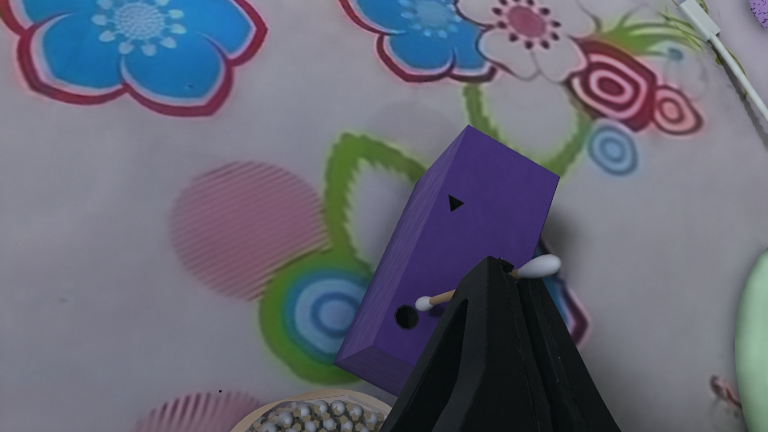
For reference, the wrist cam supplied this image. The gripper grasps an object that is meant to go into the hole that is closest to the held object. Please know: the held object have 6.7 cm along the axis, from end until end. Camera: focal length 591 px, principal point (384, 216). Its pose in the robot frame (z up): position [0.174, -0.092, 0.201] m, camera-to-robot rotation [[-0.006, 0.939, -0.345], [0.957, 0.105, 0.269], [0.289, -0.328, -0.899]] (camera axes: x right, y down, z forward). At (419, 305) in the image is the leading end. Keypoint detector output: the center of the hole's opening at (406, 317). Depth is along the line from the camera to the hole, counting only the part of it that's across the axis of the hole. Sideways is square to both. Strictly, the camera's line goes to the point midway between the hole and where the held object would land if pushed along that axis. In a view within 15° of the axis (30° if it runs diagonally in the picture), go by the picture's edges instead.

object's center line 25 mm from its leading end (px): (457, 293)
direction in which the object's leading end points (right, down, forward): [-0.32, 0.25, 0.91]
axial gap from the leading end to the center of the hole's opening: 7.5 mm
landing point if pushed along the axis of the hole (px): (410, 310)
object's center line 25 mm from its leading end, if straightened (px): (454, 285)
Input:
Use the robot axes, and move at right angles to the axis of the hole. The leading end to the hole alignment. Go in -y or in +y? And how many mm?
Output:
1.2 mm -y
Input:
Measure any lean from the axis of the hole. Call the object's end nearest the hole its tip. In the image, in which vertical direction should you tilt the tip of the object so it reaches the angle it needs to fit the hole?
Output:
Down
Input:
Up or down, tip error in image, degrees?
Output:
Up 4.7°
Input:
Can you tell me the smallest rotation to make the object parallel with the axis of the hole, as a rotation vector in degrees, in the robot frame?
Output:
[2, -4, 0]
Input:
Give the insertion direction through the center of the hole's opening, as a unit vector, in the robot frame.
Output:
[0.00, 0.00, -1.00]
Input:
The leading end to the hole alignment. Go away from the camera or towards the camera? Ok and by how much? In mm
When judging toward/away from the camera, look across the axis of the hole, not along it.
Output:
2.1 mm towards
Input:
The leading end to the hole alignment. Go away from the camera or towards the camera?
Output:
towards
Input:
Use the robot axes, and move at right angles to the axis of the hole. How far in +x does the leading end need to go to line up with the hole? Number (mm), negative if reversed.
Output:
+2.1
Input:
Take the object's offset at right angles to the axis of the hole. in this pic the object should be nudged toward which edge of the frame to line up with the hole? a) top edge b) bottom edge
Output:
b
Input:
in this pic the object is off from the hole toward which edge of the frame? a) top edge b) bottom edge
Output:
a
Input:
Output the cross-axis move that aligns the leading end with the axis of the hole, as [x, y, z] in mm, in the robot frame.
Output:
[2.1, -1.2, 0.0]
